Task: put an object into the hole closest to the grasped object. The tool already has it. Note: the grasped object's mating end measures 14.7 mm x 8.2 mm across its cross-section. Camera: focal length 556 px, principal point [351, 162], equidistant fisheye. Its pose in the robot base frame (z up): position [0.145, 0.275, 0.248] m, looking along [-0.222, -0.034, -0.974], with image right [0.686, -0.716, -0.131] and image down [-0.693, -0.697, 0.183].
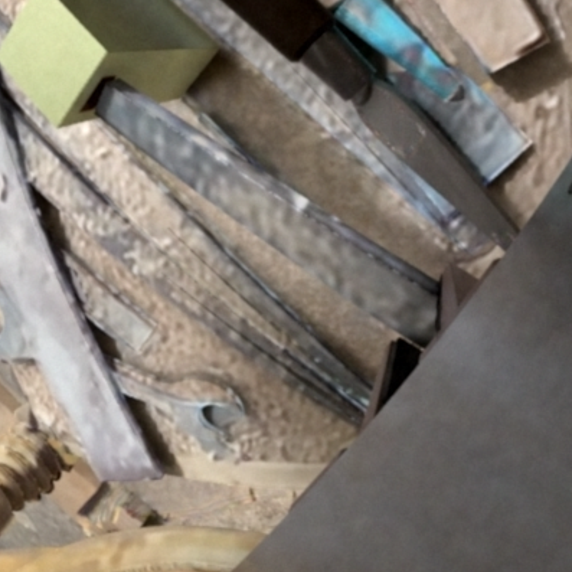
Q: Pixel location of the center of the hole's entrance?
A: [97, 93]

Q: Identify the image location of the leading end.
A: [104, 94]

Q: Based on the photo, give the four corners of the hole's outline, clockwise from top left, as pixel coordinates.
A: [102, 77], [116, 75], [93, 109], [79, 112]

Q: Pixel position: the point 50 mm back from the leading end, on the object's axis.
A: [220, 174]

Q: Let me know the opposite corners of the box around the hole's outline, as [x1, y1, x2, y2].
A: [79, 75, 116, 112]

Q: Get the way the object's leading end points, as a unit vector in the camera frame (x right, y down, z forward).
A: [-0.84, -0.54, 0.05]

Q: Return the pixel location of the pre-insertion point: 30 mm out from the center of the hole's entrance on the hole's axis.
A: [155, 154]

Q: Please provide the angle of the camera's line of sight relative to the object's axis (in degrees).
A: 61.9°

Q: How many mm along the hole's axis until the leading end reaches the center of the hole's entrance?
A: 2.3 mm

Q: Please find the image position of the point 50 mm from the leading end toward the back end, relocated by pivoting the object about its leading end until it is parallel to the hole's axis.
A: [205, 197]

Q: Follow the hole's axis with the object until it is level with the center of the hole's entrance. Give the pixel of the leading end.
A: [100, 90]

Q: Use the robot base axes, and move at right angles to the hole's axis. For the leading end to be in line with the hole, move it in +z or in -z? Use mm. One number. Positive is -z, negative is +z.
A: -0.2

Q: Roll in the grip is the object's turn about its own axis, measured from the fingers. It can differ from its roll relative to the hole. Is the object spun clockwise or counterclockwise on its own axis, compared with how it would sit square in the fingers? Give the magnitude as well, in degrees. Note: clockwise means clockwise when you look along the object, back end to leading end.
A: counterclockwise, 14.0°

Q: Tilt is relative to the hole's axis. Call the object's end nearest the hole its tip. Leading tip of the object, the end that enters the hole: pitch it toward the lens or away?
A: Toward the lens

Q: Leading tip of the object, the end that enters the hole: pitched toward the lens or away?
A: Away

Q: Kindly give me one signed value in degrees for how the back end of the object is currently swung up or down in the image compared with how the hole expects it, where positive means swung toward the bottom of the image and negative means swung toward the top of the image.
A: -9.7°

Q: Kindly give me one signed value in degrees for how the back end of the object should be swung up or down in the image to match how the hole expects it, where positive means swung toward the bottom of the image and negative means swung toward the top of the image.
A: +9.7°

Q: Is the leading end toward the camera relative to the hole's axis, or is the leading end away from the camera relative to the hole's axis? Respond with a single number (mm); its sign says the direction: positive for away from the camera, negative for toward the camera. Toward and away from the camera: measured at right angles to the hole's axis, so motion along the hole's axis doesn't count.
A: -0.5

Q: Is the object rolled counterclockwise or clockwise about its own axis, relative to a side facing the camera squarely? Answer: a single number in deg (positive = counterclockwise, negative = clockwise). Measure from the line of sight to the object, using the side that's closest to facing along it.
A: 35.2

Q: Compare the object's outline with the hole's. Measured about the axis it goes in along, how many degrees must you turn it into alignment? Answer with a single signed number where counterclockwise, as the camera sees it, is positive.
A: -12.1 degrees

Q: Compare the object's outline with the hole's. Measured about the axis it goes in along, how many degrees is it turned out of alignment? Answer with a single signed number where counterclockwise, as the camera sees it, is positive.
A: +12.1 degrees

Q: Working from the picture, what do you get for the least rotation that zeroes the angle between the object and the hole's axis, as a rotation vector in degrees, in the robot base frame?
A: [2, 0, -12]

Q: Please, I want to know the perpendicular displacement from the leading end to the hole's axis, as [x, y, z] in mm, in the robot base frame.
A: [-1.6, 0.0, 0.2]
